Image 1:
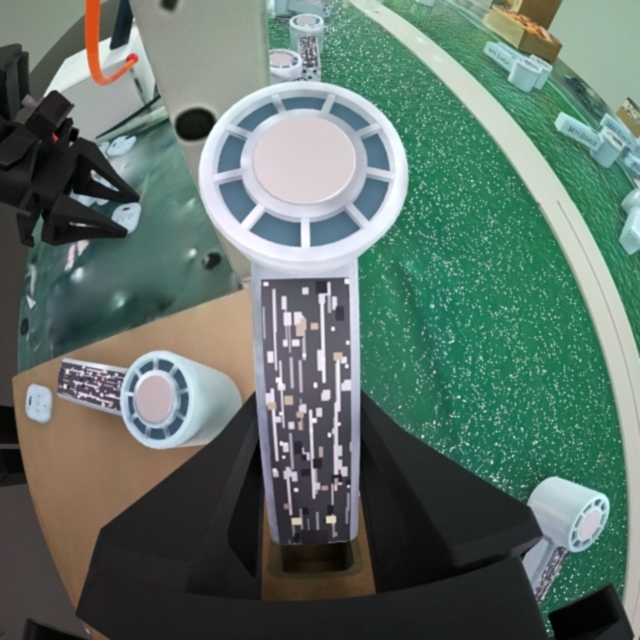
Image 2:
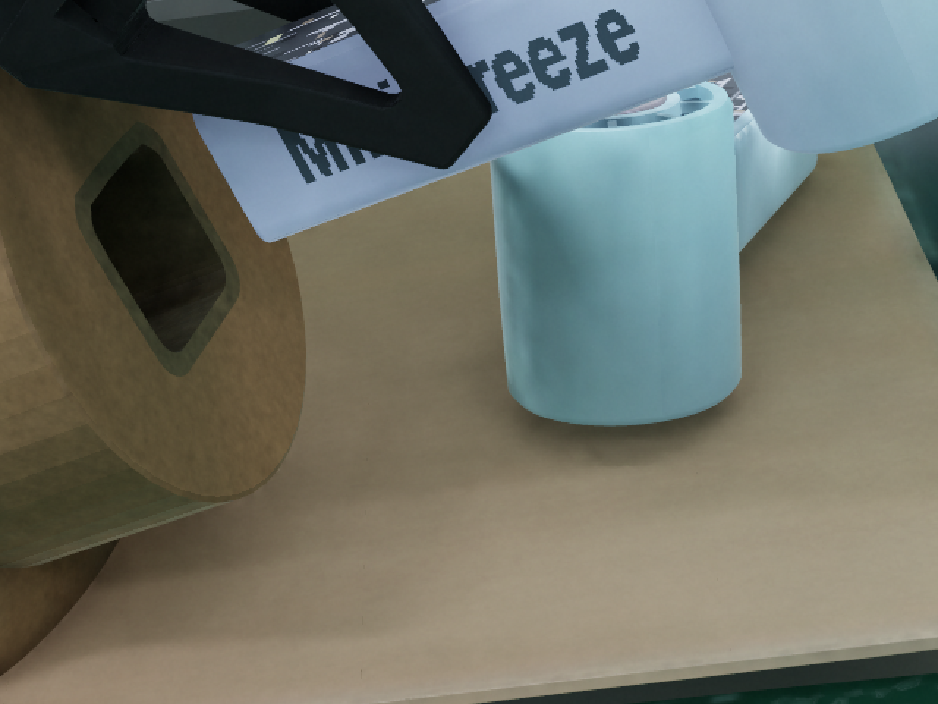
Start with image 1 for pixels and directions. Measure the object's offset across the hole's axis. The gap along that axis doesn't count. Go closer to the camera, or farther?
Farther.
